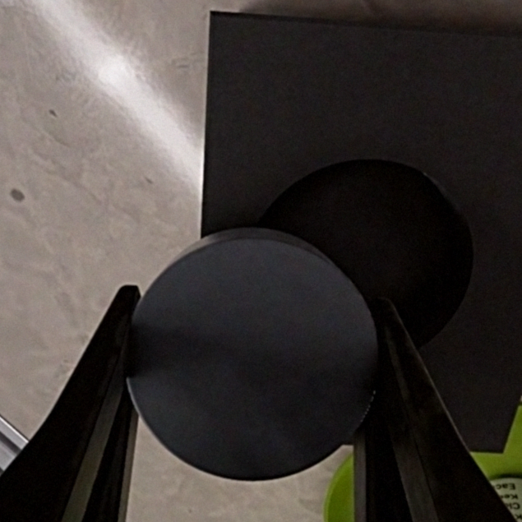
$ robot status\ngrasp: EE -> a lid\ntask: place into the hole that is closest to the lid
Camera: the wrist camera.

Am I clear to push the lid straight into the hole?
No. Swing the lid's tail end 3 degrees left and 12 degrees to the far side, pivoting on its leading end. Shift the lid 28.0 mm right. Then guide it straight in.
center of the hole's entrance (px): (358, 272)
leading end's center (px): (250, 336)
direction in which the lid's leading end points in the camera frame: [0.02, -0.16, 0.99]
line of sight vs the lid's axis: 17 degrees
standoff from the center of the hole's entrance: 14.5 mm
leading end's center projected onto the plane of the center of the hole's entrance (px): (249, 307)
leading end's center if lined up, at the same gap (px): (372, 298)
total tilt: 13 degrees
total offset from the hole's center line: 28.0 mm
